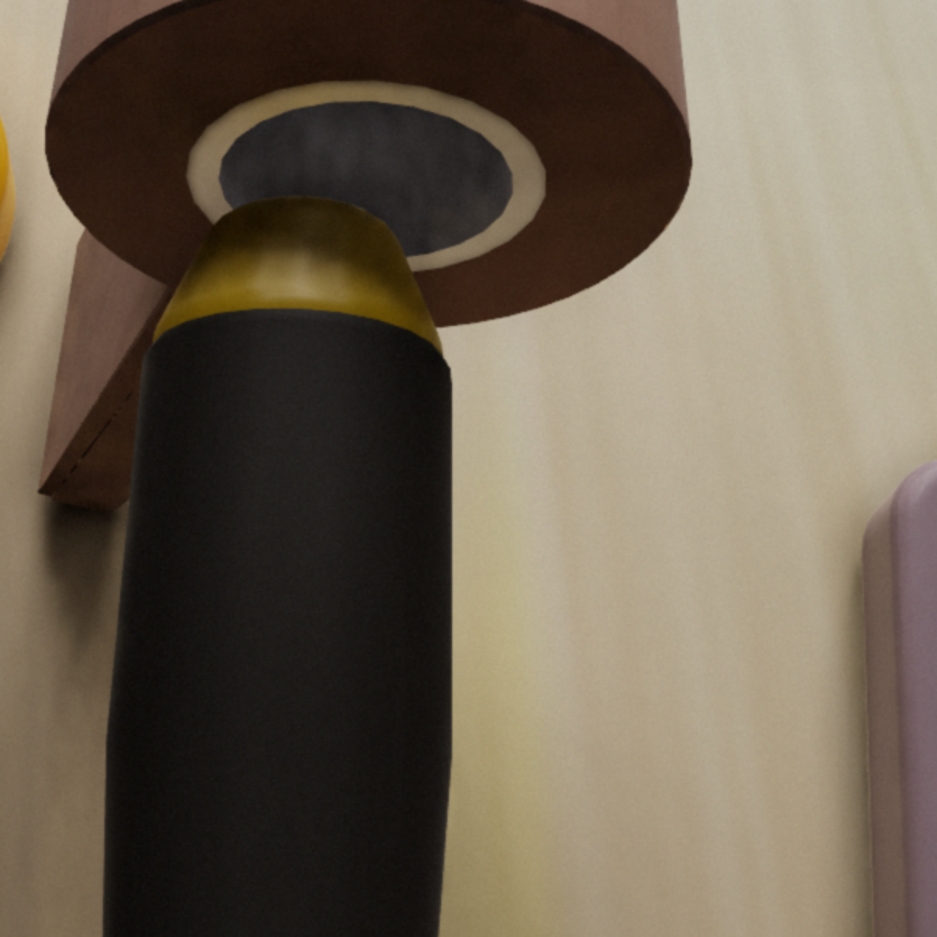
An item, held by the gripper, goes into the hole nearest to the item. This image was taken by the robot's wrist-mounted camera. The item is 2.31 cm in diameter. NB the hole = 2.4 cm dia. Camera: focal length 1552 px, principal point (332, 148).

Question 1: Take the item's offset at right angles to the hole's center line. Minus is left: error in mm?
-4.8 mm
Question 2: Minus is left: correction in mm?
4.8 mm
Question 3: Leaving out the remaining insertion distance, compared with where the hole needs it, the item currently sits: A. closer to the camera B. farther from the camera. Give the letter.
A
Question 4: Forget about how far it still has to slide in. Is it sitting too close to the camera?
Yes
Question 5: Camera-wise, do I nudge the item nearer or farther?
farther
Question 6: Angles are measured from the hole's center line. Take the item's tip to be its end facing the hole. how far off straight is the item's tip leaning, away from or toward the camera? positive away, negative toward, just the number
-7°
